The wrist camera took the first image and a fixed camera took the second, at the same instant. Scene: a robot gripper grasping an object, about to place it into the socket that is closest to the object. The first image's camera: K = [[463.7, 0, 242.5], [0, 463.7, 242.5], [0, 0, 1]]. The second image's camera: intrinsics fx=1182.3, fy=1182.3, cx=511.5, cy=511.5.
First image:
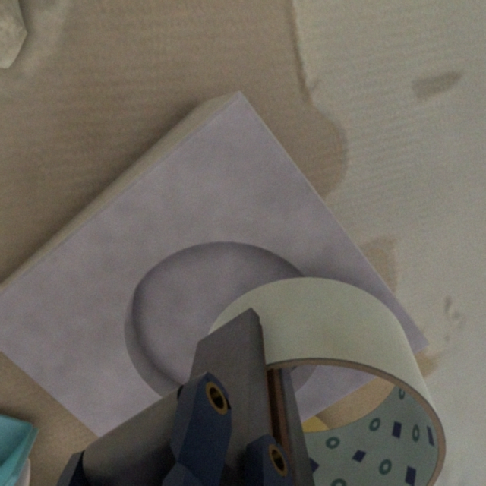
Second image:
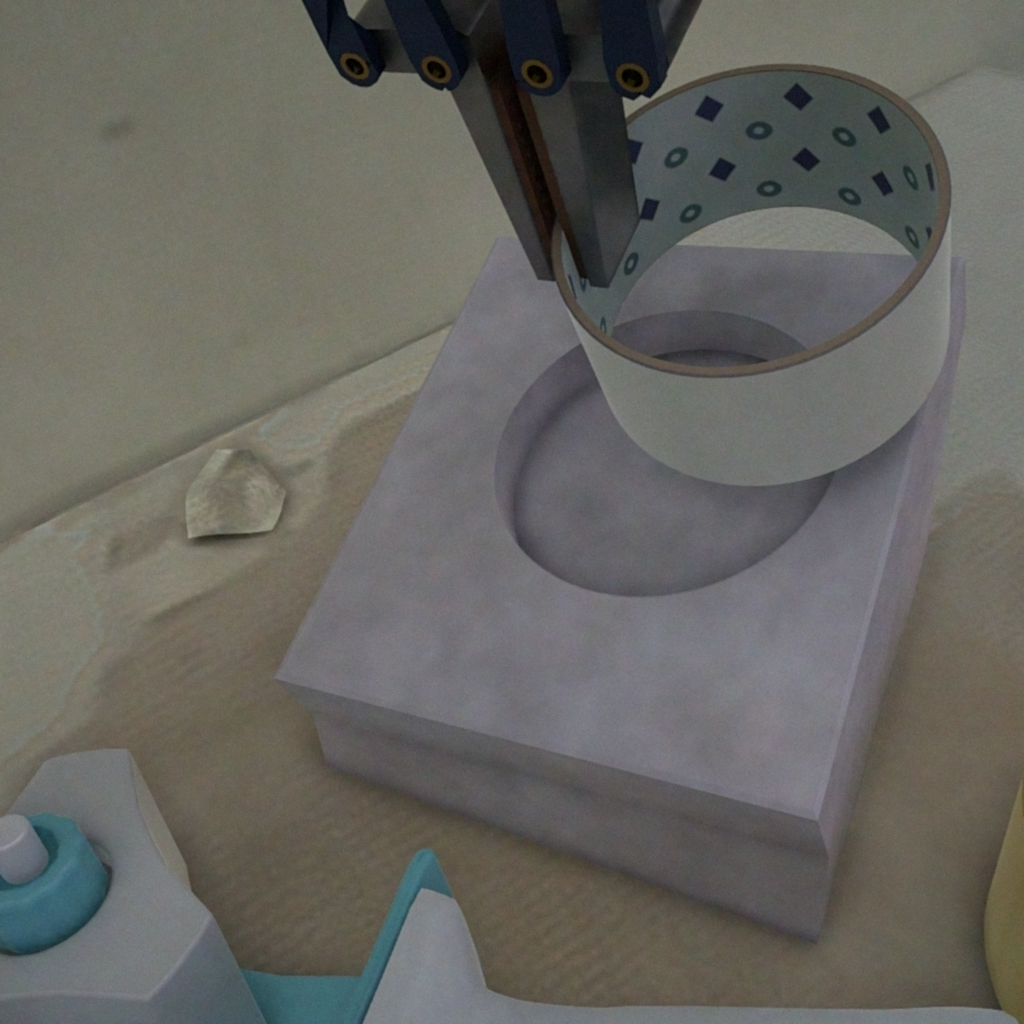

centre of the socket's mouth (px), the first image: (224, 335)
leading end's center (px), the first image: (304, 363)
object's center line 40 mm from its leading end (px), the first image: (311, 448)
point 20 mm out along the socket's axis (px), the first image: (222, 363)
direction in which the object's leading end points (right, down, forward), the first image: [0.06, -0.44, 0.89]
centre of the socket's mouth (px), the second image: (660, 442)
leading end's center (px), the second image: (767, 334)
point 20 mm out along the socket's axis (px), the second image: (642, 391)
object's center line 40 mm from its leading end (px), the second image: (743, 223)
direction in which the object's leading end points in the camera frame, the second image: [0.30, 0.45, 0.84]
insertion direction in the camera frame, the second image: [0.31, 0.55, 0.78]
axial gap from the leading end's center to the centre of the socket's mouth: 15.7 mm
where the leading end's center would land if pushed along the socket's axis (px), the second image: (776, 377)
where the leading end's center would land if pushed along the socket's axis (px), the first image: (300, 342)

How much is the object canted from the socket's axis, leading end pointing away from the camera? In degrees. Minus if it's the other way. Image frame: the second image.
6.6

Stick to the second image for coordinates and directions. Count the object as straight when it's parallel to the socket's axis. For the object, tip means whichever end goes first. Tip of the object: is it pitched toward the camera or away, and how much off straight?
Away, 6.6°

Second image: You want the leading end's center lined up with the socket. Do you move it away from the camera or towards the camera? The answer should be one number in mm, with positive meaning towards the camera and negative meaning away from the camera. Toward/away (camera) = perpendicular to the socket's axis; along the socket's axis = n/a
9.9

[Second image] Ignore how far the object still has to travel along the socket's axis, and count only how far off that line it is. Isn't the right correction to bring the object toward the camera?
Yes
